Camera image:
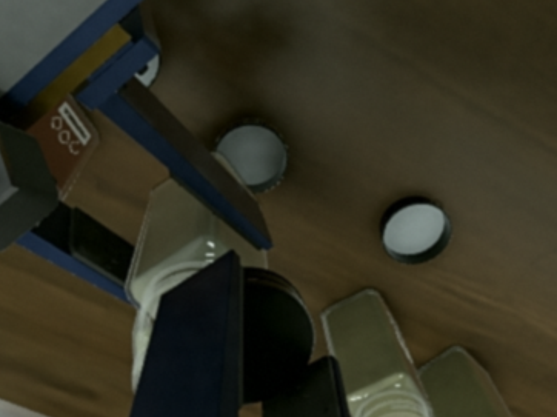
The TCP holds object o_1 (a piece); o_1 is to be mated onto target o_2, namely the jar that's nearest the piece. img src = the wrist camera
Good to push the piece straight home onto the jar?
No. Swing the piece's back end 10 degrees to the left and 6 degrees away from the viewer, pivoting on its leading end. Move the piece 14 mm to the left and 7 mm away from the viewer. Then guide it straight on.
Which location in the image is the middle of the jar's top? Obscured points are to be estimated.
(196, 334)
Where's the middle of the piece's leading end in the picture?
(241, 326)
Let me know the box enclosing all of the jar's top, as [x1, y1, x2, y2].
[139, 286, 251, 377]
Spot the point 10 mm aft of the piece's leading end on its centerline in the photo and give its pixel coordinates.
(247, 344)
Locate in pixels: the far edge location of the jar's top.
(195, 377)
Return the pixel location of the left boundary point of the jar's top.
(139, 332)
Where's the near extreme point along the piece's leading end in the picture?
(243, 265)
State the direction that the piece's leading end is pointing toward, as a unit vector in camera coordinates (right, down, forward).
[-0.21, -0.34, 0.92]
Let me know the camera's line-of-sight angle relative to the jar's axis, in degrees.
38
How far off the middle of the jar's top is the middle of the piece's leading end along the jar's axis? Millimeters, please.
5 mm
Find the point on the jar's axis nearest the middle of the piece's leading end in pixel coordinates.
(195, 344)
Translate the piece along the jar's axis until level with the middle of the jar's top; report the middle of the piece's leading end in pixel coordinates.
(241, 317)
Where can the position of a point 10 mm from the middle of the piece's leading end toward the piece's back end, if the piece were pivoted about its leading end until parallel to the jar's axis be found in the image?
(242, 347)
